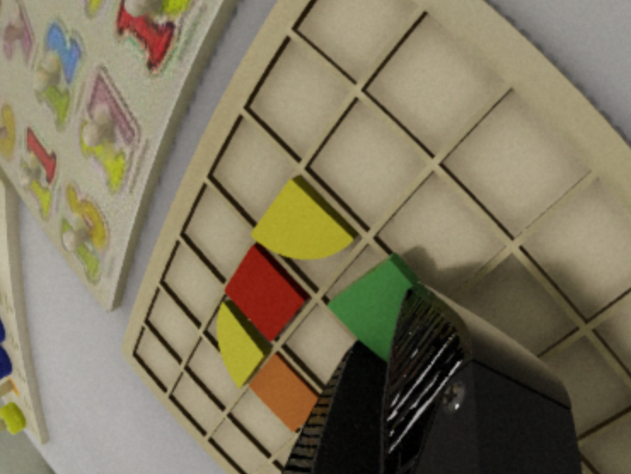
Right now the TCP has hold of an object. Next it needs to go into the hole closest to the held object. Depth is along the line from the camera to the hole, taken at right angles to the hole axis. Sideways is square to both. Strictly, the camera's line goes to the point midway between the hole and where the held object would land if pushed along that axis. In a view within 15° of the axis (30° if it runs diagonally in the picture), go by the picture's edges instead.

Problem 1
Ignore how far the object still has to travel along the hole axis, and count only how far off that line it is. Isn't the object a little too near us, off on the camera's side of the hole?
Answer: Yes
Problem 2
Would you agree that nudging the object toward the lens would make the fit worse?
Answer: Yes
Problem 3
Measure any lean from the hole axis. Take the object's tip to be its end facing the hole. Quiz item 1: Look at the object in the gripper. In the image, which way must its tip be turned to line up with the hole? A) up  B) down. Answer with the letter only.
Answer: B
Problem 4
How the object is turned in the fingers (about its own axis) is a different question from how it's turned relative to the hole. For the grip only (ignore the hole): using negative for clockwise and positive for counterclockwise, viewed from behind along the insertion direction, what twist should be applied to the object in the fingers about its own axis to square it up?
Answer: 10°
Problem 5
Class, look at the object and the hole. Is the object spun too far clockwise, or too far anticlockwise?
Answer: clockwise
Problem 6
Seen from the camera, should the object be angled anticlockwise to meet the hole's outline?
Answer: Yes
